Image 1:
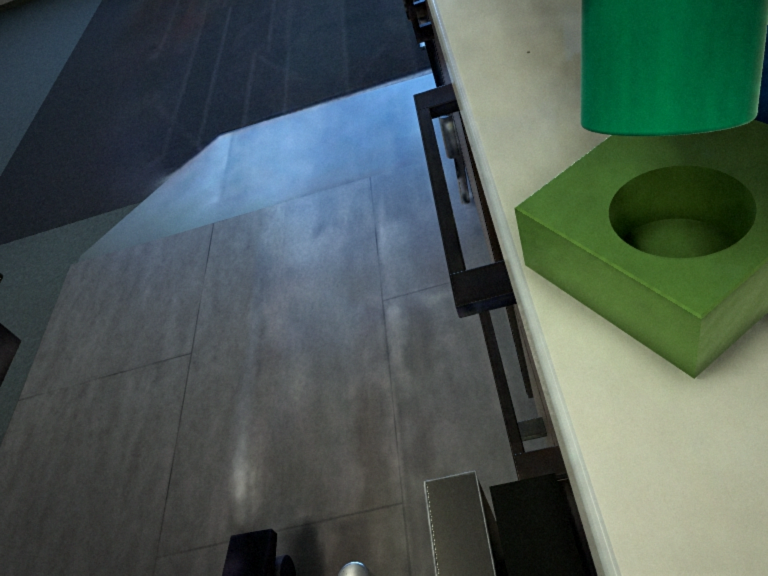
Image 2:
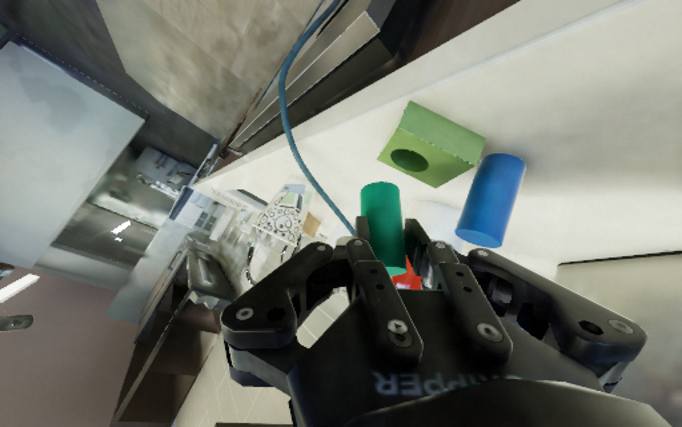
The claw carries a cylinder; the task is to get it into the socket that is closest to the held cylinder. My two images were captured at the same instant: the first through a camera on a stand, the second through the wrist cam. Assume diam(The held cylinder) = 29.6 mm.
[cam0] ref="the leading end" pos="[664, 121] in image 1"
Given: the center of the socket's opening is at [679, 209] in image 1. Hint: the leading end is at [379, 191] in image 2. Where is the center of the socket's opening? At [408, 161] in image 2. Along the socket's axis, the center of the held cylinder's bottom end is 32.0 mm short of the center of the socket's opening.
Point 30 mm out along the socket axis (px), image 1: [686, 96]
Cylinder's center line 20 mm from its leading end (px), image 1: [671, 3]
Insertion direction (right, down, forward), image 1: [0.29, 0.64, 0.71]
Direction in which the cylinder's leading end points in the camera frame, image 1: [0.11, 0.92, 0.38]
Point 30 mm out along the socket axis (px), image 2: [394, 194]
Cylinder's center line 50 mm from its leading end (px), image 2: [383, 256]
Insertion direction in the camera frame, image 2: [0.42, -0.88, 0.21]
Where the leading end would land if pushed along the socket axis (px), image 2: [395, 156]
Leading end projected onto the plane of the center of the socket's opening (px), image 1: [659, 241]
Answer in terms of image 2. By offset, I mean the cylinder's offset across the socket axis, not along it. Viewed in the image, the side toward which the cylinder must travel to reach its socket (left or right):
Right
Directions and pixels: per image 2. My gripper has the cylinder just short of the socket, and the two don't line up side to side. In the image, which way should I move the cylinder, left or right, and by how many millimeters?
Right, 10.9 mm
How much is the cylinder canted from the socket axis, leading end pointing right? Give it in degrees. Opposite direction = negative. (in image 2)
-23.9
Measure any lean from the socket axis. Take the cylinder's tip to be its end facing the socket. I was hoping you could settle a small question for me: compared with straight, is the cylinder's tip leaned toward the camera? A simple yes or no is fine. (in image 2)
No
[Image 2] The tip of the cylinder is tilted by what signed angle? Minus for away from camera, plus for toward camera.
-12.4°
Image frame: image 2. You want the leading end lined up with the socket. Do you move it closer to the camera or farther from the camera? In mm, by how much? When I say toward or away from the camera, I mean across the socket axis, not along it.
Closer, 1.5 mm
